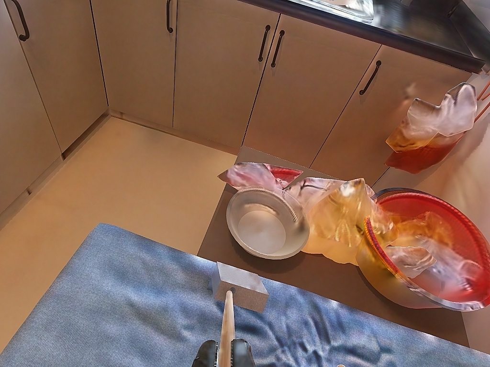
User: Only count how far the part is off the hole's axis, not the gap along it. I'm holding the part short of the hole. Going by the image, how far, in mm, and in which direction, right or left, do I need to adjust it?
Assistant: 3.8 mm, right
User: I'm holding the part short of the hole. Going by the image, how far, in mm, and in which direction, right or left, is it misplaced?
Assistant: 3.8 mm, left
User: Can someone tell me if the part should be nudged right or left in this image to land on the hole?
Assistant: It should be nudged right.
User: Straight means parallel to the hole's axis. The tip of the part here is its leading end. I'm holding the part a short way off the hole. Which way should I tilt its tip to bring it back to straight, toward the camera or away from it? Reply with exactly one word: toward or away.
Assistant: toward
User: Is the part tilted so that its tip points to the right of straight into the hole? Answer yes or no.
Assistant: yes
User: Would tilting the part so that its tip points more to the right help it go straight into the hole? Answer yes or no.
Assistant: no
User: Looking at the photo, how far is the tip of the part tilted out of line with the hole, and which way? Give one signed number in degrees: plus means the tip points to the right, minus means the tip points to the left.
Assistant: 2°
